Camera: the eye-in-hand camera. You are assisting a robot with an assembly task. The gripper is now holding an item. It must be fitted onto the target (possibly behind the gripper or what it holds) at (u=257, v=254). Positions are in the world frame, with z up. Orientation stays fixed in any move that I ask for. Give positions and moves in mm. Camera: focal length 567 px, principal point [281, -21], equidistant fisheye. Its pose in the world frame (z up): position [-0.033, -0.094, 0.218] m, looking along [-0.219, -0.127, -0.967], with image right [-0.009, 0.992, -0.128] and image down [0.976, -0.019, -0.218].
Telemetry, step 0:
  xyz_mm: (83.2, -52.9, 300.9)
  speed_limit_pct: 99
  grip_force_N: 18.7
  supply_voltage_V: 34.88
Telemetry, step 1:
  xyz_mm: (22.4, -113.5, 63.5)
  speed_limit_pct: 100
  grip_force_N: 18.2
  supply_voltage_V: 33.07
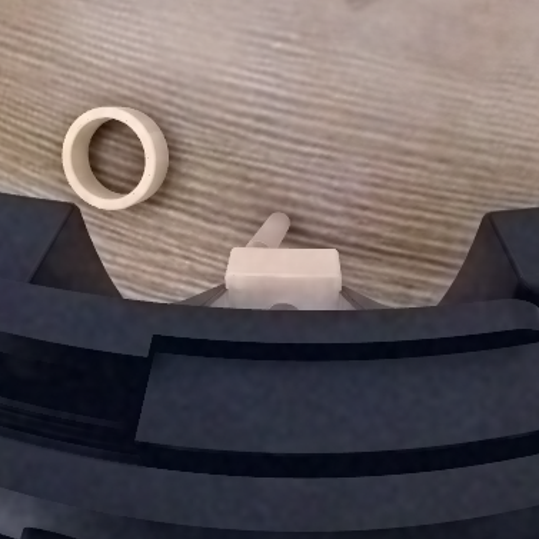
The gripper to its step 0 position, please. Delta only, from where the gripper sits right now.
(60.8, 60.6, 237.4)
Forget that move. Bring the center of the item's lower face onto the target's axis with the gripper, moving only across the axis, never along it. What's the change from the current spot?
(-8.8, -9.0, 0.0)
